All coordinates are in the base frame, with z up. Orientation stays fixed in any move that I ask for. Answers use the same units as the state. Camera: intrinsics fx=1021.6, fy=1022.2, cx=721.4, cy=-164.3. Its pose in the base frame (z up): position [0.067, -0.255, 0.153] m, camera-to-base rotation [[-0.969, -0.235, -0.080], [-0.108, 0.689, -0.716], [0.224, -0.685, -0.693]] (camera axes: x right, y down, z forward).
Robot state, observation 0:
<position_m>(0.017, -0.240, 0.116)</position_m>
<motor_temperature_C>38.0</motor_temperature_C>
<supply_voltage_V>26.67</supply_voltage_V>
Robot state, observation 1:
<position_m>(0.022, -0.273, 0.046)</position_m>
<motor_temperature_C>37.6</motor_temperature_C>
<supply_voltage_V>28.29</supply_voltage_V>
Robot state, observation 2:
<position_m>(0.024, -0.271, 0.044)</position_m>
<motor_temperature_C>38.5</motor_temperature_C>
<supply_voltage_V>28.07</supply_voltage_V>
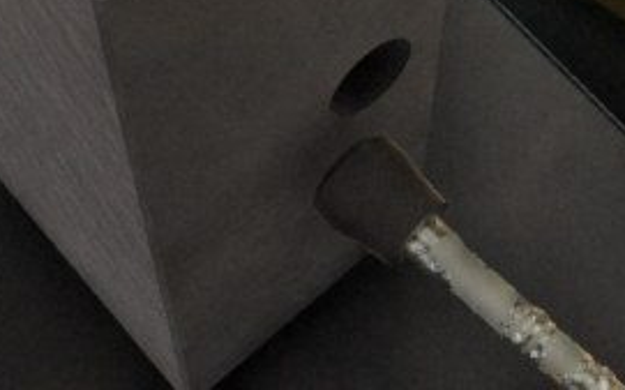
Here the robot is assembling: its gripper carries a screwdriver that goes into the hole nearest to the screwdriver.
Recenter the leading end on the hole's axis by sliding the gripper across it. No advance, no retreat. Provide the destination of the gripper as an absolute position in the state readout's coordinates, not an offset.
(0.020, -0.277, 0.047)
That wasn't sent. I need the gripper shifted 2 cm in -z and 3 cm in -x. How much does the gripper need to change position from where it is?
(-0.030, 0.000, -0.020)
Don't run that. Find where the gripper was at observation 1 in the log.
(0.022, -0.273, 0.046)
